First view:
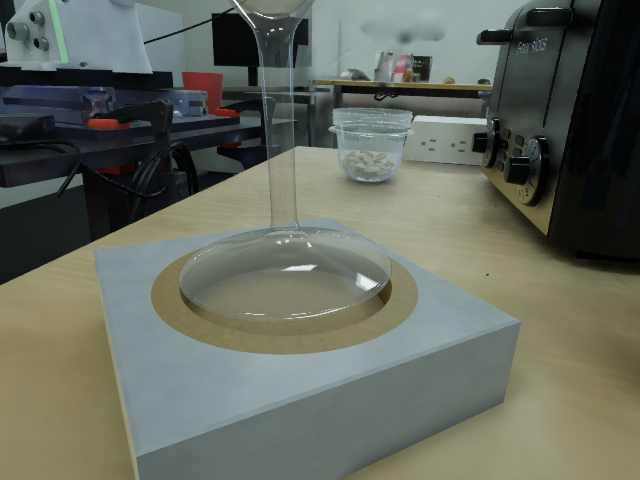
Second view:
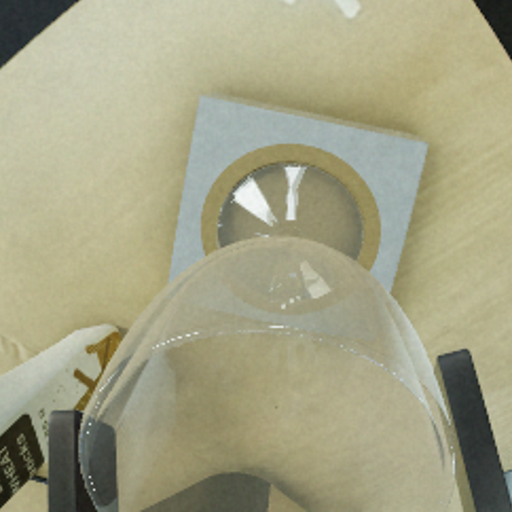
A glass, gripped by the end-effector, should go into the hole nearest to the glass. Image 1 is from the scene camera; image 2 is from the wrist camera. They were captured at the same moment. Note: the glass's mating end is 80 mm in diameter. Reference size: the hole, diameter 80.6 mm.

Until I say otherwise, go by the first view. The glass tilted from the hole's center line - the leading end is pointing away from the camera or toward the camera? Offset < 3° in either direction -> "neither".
neither
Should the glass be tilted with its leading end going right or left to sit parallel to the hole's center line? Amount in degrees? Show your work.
Leading end at (287, 267)
50 mm back along its center line: (279, 135)
If it were straight, that would be at (287, 134)
The difference has a component of 7.9 px left
At about 2.91 px/mm, that's 7.9 / 2.91 = 2.7 mm
Its tail end leans asin(2.7 / 50) = 3° that way, so its leading end points right
Final answer: Left, 3°
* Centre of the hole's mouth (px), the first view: (287, 278)
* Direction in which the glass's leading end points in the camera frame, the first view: [0.02, 0.93, 0.36]
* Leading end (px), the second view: (289, 235)
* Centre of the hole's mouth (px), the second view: (289, 233)
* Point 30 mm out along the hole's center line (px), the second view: (286, 251)
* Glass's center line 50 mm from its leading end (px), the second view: (286, 263)
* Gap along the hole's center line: 4.8 mm
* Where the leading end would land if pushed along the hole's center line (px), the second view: (290, 232)
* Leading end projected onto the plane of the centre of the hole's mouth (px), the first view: (286, 278)
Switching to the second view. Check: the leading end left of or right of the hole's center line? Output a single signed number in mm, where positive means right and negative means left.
0.1
